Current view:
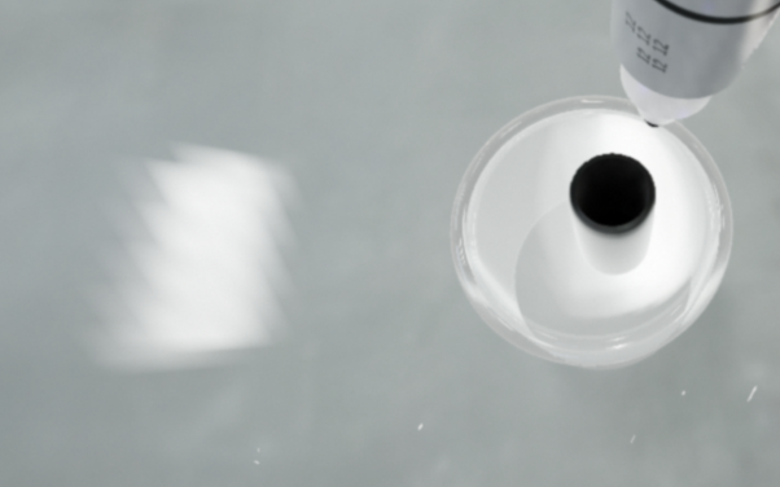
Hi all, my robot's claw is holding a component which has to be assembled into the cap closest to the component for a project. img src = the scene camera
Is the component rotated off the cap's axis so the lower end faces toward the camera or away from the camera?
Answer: away

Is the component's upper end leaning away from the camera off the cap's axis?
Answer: no

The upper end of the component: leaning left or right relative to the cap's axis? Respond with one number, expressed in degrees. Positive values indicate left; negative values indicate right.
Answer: -4

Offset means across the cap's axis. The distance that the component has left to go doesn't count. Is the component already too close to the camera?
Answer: No

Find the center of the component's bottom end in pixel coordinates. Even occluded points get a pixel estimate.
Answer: [652, 122]

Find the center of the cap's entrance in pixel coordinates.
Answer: [612, 191]

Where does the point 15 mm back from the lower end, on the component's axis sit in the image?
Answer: [668, 75]

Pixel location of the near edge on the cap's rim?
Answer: [610, 226]

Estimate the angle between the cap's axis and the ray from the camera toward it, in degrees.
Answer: 21°

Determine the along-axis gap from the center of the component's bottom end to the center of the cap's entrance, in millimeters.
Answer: 14.1 mm

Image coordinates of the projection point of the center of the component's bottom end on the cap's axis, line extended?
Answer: [611, 159]

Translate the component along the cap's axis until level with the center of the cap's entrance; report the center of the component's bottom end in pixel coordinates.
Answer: [647, 159]
